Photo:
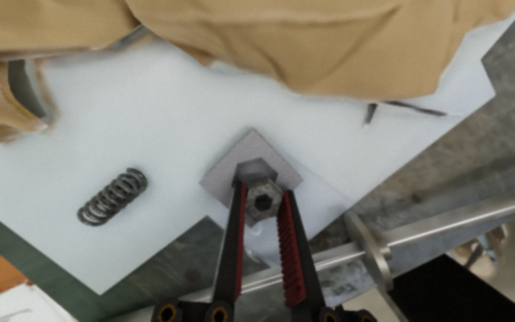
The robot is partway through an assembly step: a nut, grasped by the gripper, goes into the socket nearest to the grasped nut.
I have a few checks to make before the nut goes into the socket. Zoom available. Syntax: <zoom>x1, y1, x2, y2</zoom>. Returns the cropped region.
<zoom>190, 120, 330, 260</zoom>
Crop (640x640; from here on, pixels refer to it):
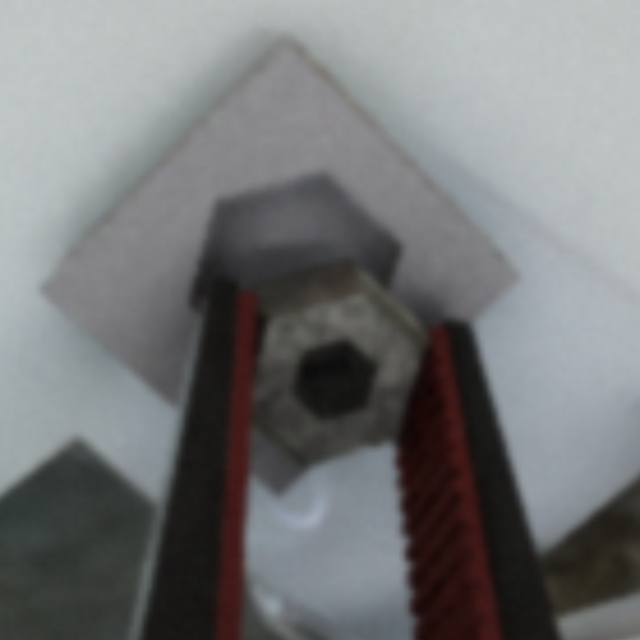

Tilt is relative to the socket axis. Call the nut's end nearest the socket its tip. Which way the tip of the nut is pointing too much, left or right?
It points too much to the left.

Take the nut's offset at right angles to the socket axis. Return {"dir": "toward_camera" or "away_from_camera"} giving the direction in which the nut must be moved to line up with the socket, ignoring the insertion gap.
{"dir": "toward_camera"}

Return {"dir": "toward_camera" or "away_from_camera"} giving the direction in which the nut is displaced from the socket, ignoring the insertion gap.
{"dir": "away_from_camera"}

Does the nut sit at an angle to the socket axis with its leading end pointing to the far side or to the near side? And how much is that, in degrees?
far side, 2 degrees
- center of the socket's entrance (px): (295, 275)
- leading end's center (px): (320, 344)
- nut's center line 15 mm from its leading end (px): (334, 378)
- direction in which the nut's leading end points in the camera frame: [-0.14, -0.20, 0.97]
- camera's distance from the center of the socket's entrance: 15.4 cm
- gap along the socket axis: 3.1 mm
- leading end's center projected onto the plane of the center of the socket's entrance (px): (319, 337)
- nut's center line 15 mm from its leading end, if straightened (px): (325, 382)
